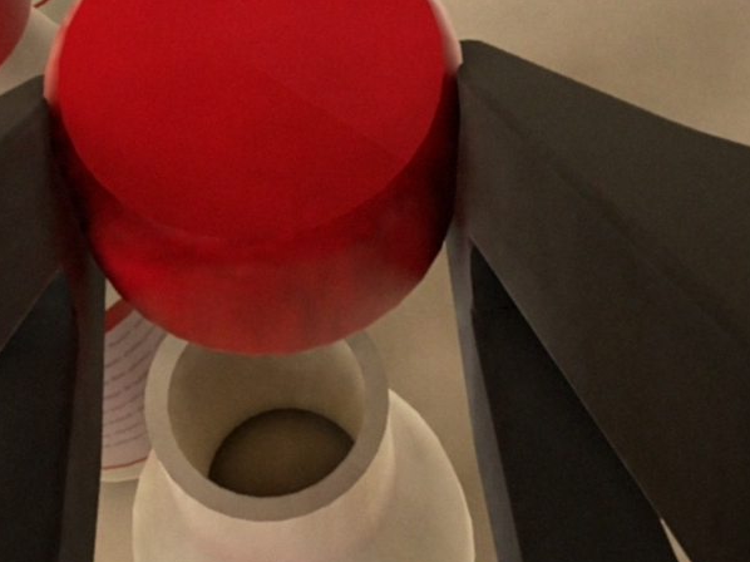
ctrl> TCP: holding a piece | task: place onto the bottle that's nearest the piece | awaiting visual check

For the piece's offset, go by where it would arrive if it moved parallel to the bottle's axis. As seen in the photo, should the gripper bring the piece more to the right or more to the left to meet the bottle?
It should bring it more to the left.
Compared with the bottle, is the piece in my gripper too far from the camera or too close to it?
It's too far from the camera.
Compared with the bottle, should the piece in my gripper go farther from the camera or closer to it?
It should go closer to the camera.
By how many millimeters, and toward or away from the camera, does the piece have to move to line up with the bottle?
3.2 mm toward the camera.
